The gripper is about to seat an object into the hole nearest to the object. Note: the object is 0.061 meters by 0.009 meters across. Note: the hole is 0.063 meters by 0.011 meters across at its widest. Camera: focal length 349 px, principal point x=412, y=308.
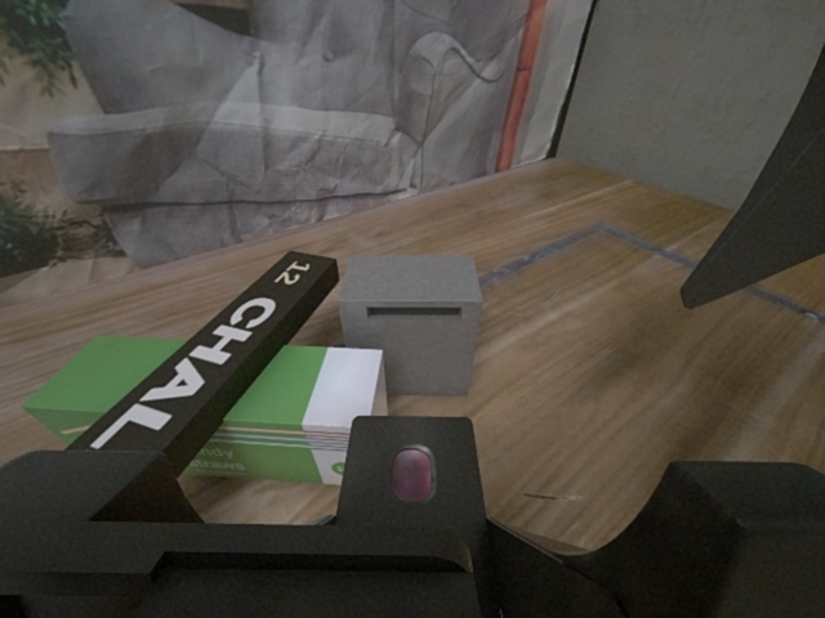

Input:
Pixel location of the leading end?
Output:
x=412, y=421
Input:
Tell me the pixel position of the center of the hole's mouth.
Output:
x=414, y=313
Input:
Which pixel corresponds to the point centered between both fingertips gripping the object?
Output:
x=408, y=525
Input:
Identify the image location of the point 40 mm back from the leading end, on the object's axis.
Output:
x=411, y=500
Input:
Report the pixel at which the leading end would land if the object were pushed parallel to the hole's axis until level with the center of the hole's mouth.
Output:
x=413, y=323
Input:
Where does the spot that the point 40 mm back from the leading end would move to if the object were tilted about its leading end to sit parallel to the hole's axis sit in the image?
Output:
x=411, y=503
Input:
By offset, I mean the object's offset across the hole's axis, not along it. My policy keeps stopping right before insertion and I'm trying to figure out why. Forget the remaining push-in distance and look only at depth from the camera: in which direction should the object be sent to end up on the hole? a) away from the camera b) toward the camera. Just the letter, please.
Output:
b
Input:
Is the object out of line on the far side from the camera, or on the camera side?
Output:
On the far side from the camera, 9.4 mm.
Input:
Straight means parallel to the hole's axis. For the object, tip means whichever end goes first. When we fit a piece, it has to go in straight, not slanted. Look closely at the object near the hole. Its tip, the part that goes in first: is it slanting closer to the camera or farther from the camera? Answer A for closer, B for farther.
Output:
B
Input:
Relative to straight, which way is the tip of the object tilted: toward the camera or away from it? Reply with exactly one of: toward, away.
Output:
away
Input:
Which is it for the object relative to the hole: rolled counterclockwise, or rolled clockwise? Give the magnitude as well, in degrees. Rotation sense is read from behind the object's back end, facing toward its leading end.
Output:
Clockwise, 0.8°
